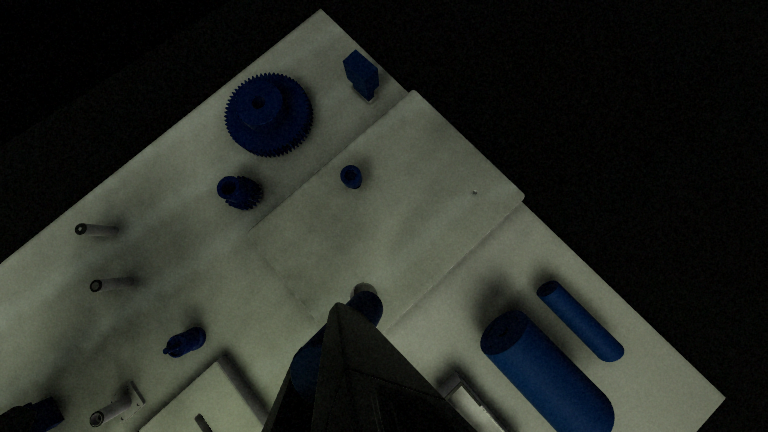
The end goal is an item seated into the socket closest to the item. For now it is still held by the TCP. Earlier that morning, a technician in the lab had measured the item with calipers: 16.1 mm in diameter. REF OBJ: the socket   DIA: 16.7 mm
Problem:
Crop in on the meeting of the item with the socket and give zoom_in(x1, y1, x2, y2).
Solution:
zoom_in(330, 250, 430, 350)
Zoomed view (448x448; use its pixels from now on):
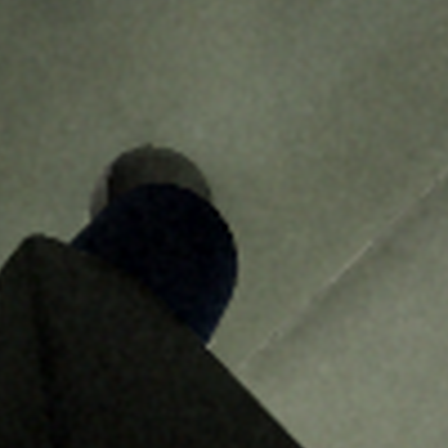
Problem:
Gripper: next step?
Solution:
Tilt the item's back end 9.3° right and 7.6° up in the image, pivoting on its leading end. Move the item 5.5 mm left and 1.4 mm down in the image. Then push it straight in.
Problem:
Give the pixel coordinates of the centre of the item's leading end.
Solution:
[163, 258]
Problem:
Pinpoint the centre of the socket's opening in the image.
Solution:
[151, 208]
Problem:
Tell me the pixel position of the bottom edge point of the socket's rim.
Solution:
[150, 273]
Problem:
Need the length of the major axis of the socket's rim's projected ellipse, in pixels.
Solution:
128 px
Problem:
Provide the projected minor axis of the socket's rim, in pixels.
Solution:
121 px
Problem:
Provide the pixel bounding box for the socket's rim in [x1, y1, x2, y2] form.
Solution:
[90, 146, 212, 272]
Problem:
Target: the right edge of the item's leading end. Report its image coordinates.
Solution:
[239, 263]
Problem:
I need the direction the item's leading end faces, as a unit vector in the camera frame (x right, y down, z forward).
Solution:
[0.20, 0.01, 0.98]
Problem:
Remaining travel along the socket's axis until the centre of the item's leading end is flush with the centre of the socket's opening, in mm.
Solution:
Can't tell exactly when looking along the axis: about 26 to 43 mm. A look from the side would help.
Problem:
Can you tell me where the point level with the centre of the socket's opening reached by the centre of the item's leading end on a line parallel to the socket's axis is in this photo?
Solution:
[191, 198]
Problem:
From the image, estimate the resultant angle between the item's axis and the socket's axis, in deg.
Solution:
12.0°
